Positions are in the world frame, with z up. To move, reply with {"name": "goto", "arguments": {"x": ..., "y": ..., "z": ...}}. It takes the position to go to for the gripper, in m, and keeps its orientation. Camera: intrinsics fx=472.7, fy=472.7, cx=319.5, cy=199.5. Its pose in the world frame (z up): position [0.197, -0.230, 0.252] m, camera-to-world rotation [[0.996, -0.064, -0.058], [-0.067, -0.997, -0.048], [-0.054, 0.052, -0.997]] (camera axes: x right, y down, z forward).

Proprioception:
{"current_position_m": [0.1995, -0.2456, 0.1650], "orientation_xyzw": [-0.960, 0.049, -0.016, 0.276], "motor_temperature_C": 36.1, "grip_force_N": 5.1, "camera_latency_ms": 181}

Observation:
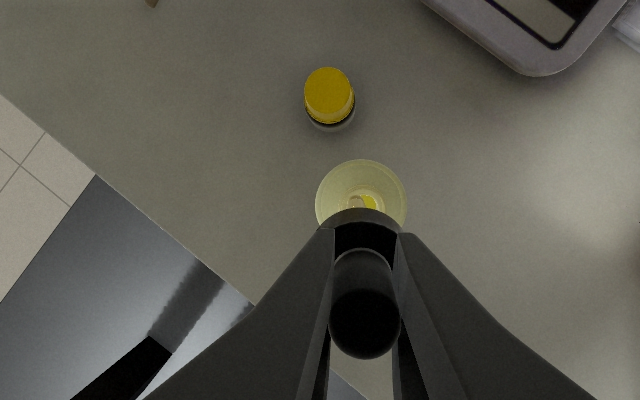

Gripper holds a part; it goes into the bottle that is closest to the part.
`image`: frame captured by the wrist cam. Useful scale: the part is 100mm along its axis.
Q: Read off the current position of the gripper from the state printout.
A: [0.1995, -0.2456, 0.1650]

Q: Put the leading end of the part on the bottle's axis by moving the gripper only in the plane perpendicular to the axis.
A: {"name": "goto", "arguments": {"x": 0.2024, "y": -0.2496, "z": 0.1650}}

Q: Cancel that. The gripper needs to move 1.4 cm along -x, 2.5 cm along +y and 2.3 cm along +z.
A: {"name": "goto", "arguments": {"x": 0.1855, "y": -0.2206, "z": 0.1880}}
